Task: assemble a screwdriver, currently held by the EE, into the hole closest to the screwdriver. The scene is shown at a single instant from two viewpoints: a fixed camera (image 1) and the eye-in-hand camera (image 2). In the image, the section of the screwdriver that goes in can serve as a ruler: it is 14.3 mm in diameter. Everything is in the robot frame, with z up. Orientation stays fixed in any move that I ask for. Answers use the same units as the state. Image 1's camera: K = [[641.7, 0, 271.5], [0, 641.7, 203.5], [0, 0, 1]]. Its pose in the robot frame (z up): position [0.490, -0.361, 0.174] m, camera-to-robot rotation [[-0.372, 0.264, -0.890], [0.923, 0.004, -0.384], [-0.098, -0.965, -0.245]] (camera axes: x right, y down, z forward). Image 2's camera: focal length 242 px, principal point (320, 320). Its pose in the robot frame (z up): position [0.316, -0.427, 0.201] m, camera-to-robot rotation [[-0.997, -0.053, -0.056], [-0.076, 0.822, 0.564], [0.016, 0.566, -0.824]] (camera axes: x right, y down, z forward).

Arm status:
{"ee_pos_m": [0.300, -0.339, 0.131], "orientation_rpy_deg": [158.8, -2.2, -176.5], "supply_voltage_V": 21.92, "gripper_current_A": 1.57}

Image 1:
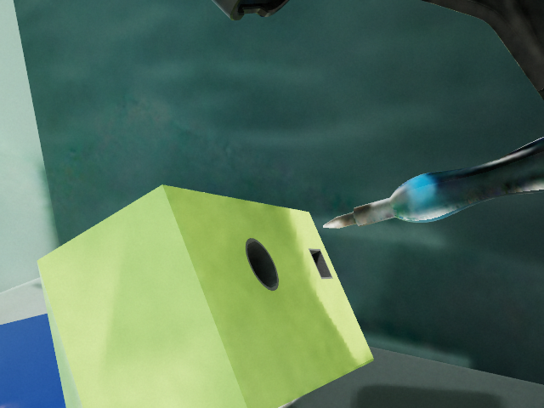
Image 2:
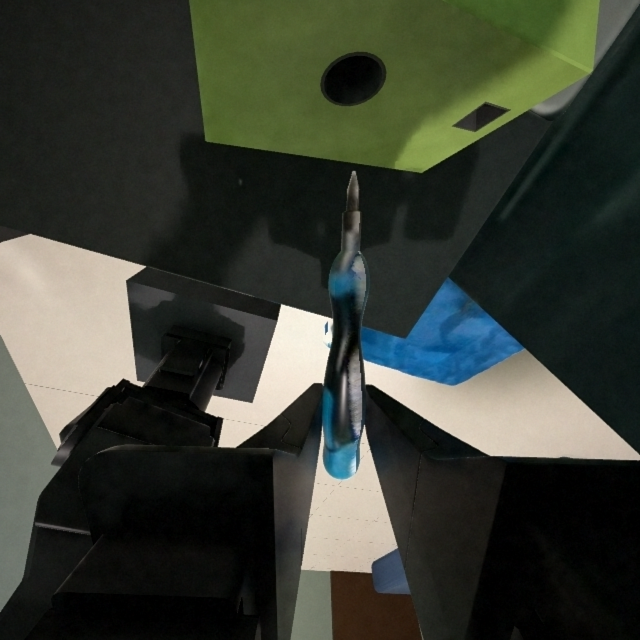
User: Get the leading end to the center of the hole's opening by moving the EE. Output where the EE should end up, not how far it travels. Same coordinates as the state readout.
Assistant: [0.302, -0.361, 0.118]
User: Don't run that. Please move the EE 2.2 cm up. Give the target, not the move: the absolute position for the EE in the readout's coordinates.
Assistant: [0.300, -0.339, 0.153]
